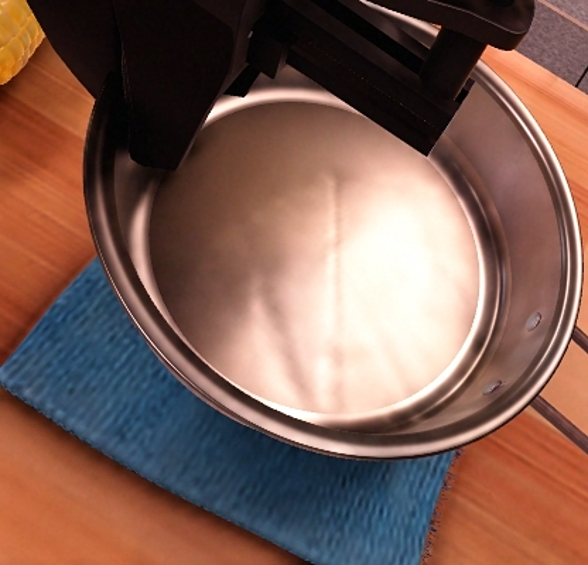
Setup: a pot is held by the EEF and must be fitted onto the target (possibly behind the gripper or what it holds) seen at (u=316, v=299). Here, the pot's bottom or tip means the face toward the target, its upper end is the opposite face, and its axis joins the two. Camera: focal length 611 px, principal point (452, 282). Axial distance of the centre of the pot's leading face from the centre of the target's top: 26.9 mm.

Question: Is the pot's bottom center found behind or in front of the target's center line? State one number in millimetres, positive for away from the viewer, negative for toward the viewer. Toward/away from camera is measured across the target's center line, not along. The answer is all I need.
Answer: 0.0
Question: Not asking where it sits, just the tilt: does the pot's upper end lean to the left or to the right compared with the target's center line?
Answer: right
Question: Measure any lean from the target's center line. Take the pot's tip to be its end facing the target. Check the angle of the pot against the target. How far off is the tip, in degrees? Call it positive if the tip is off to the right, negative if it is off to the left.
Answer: -12°
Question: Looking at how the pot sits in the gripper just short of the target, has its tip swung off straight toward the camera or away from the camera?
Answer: Its tip has swung 5° away from the camera.
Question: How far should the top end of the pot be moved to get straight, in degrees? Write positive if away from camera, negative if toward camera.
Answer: +5°
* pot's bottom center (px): (333, 247)
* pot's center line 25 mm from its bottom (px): (372, 198)
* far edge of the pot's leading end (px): (370, 106)
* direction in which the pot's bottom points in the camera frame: [-0.47, 0.35, 0.81]
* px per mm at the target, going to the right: 3.8
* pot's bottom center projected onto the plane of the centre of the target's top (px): (320, 300)
